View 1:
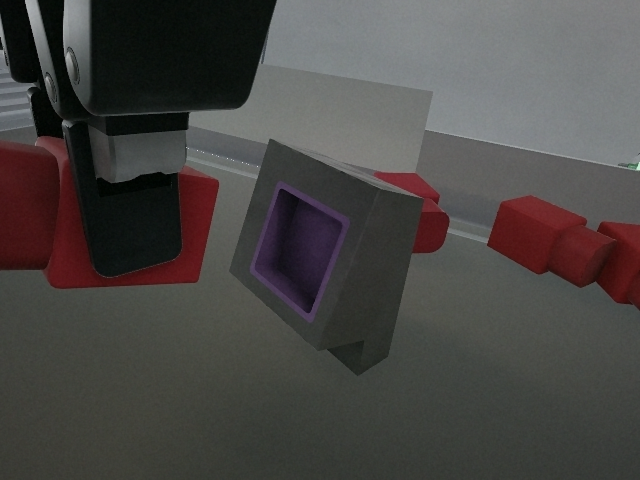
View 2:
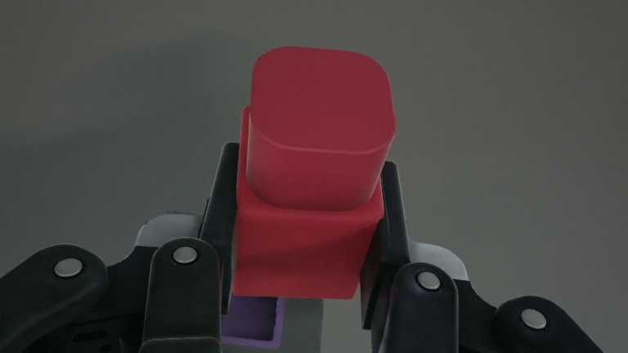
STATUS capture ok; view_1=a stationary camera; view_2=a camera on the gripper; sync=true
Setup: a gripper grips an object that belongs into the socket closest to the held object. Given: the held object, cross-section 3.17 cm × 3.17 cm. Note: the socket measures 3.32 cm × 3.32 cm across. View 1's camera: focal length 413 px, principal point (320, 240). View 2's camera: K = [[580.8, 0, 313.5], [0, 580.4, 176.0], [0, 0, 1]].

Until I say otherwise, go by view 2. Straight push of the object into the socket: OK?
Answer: Not yet. Twist the object 5.5 degrees clockwise, as seen from its rear end. Move the object 18.3 mm left and 2.2 mm farther from the camera. Then guide it straight in.

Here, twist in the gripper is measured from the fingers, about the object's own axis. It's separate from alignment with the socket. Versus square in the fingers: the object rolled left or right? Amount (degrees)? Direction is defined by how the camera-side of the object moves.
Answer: 4.6 degrees right
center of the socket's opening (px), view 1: (294, 248)
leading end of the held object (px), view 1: (184, 217)
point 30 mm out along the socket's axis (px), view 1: (220, 246)
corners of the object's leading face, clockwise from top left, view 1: (171, 158), (220, 180), (198, 284), (154, 247)
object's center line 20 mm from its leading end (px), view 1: (117, 212)
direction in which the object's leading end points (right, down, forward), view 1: [0.69, 0.03, 0.73]
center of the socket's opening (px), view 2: (227, 285)
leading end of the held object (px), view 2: (293, 244)
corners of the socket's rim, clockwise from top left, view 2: (185, 234), (284, 246), (273, 341), (162, 328)
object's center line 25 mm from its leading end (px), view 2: (304, 191)
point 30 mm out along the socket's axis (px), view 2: (227, 237)
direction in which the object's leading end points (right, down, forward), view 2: [-0.13, 0.60, 0.79]
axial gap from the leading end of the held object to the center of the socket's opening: 32.7 mm
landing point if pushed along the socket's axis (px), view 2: (284, 295)
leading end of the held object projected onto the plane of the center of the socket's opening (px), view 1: (264, 224)
